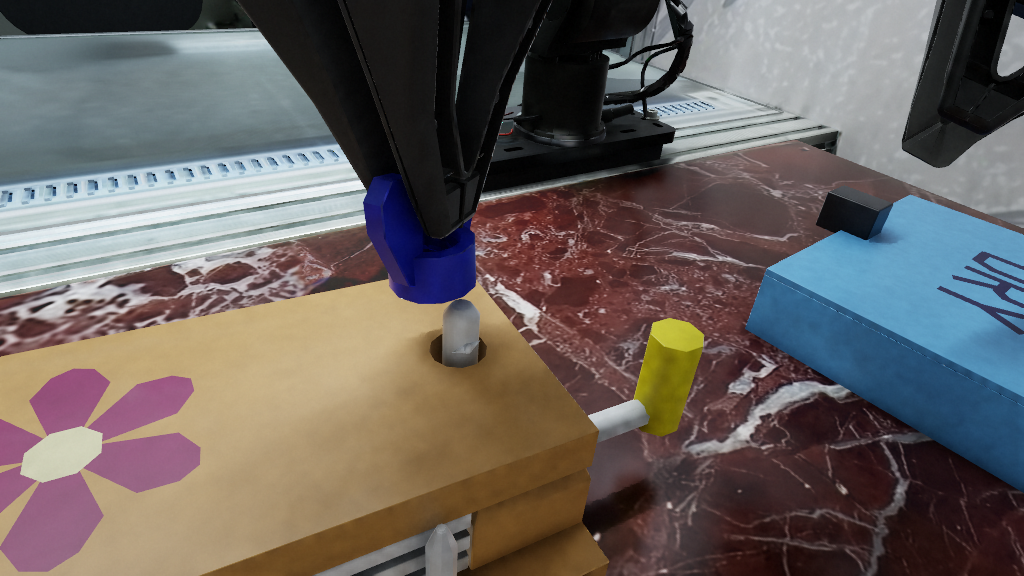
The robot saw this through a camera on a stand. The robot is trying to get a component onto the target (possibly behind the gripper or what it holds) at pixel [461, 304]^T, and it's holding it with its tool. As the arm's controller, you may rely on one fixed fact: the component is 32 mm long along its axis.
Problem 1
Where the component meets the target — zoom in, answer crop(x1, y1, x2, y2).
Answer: crop(360, 200, 510, 350)
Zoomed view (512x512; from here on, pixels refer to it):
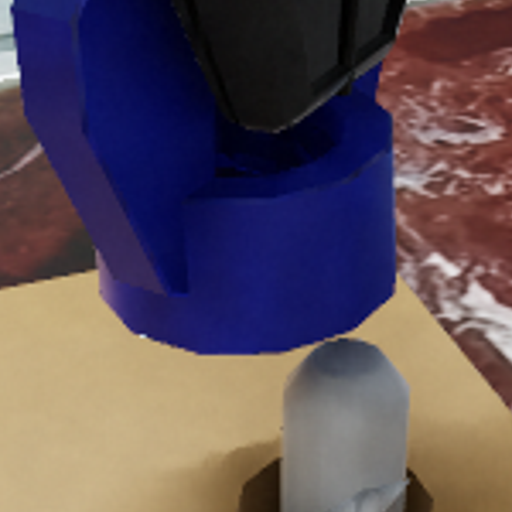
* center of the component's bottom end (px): (251, 281)
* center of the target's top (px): (347, 356)
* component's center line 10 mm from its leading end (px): (243, 159)
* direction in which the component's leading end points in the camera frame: [-0.01, 0.86, 0.52]
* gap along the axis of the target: 2 mm
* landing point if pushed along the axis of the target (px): (251, 306)
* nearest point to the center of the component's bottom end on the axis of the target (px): (348, 331)
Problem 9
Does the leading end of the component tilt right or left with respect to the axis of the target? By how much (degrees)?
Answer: right, 3°
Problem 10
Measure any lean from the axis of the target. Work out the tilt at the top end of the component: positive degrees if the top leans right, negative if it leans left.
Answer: -3°
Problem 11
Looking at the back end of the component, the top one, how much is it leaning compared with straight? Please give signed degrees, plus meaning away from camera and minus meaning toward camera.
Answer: +3°
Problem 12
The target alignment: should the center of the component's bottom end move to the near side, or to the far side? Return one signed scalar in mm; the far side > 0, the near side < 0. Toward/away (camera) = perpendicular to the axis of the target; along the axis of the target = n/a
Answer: -6
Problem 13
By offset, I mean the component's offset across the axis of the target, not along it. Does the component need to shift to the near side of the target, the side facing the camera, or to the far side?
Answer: near
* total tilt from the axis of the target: 4°
